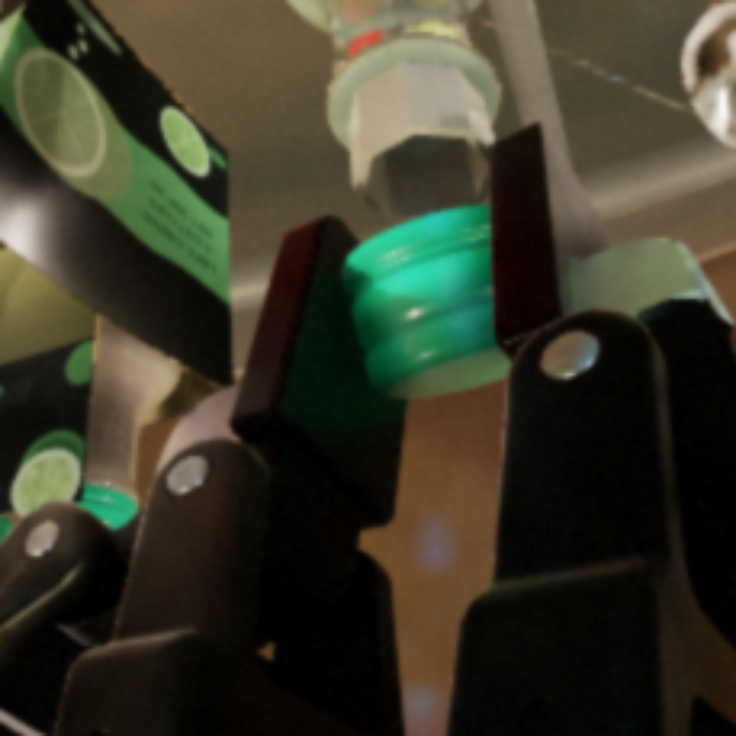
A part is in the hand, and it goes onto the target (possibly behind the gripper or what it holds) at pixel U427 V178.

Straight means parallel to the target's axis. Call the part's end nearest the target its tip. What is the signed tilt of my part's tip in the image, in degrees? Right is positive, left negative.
-6°
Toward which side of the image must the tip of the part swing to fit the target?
Right
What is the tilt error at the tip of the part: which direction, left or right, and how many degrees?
Left, 6°
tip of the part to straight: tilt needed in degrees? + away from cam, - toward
+18°
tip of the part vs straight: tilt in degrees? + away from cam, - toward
-18°
